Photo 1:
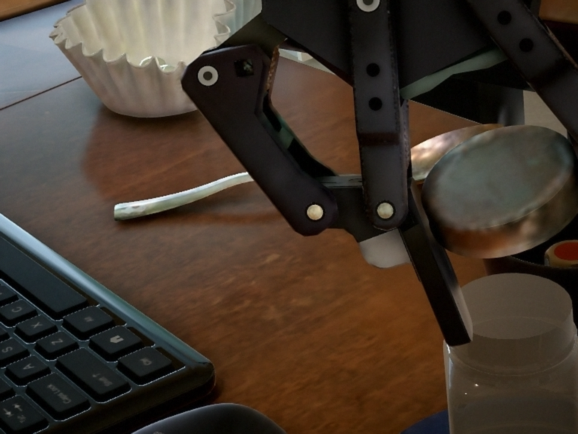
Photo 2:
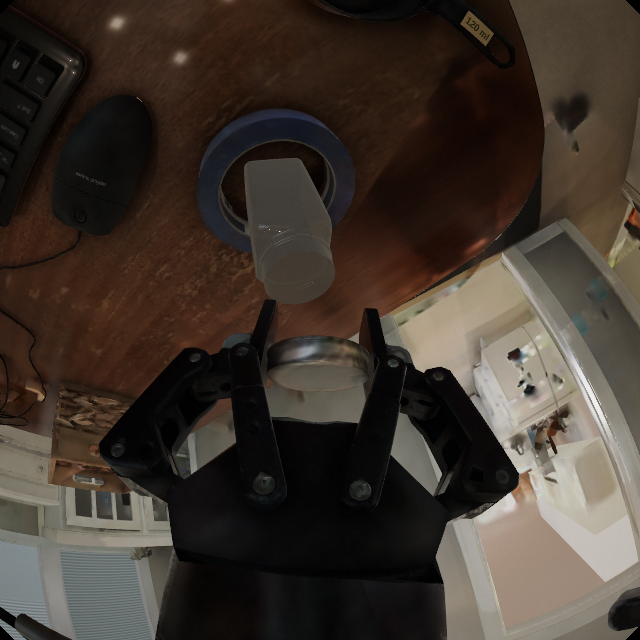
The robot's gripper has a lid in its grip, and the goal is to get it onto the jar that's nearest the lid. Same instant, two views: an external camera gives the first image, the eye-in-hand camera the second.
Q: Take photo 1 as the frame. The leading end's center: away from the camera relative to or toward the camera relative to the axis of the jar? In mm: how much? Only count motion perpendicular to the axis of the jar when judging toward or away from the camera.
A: 8.7 mm toward
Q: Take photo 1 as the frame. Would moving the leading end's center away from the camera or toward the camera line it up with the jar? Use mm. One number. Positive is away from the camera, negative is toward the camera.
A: 8.7
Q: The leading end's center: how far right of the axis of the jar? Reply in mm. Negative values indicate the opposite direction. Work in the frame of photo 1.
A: 0.8
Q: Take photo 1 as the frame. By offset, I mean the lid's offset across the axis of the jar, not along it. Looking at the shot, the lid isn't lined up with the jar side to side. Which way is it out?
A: Right
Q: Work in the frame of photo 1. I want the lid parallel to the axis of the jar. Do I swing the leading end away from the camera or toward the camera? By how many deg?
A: 10 deg toward
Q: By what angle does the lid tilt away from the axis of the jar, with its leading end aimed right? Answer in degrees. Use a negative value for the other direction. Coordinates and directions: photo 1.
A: 14
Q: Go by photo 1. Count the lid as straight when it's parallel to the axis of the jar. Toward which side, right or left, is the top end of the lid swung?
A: left
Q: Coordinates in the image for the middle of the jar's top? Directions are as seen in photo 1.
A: [510, 304]
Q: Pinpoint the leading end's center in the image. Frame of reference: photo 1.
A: [507, 203]
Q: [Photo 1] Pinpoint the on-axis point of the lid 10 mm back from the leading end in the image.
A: [497, 176]
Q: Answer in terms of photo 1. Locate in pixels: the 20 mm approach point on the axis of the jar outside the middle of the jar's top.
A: [507, 246]
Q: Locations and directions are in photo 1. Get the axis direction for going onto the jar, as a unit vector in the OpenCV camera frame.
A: [0.13, 0.87, 0.48]
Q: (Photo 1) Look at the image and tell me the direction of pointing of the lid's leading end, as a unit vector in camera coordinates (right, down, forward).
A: [0.38, 0.74, 0.56]
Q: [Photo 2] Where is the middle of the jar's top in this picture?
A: [300, 280]
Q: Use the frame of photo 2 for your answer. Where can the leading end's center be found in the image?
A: [318, 356]
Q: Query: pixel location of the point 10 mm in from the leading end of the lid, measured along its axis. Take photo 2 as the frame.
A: [317, 378]
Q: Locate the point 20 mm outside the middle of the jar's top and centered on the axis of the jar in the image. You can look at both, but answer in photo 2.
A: [308, 311]
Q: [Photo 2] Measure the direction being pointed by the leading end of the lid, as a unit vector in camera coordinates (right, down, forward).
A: [0.03, -0.88, 0.48]
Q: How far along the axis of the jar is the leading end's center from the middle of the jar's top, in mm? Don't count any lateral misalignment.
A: 39.3 mm
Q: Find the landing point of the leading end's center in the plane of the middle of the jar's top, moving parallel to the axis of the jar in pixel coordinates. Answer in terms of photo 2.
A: [300, 291]
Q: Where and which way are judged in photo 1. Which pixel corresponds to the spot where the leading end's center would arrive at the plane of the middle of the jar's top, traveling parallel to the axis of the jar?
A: [513, 320]
